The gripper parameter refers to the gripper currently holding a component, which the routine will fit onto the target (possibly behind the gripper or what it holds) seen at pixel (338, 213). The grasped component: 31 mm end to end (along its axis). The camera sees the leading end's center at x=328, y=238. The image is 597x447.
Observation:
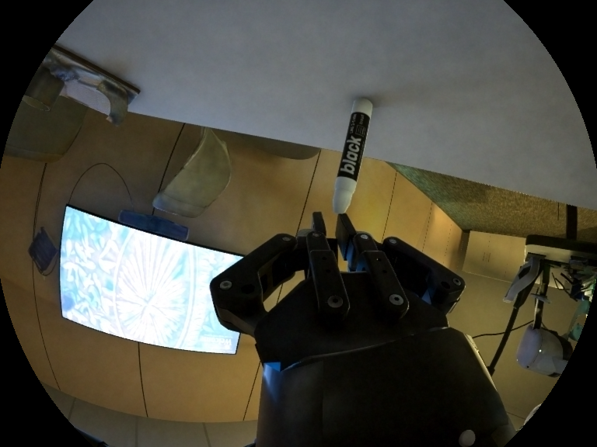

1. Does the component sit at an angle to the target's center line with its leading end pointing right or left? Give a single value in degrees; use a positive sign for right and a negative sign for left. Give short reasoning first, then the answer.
Leading end at x=328, y=238
10 mm back along its center line: x=327, y=250
If it were straight, that would be at x=324, y=250
The difference has a component of 2.6 px right
At about 1.25 px/mm, that's 2.6 / 1.25 = 2.1 mm
Its back end leans asin(2.1 / 10) = 12° that way, so its leading end points left
Answer: -12
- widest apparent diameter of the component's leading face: 19 px
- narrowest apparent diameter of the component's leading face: 0 px
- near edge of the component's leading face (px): x=328, y=238
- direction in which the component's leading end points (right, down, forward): [0.06, -1.00, 0.04]
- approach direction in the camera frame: [0.27, -0.96, 0.04]
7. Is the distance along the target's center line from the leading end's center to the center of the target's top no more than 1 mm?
no
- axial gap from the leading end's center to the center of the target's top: 20.7 mm
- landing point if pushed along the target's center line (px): x=335, y=213
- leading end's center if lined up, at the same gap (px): x=331, y=239
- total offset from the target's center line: 3.1 mm
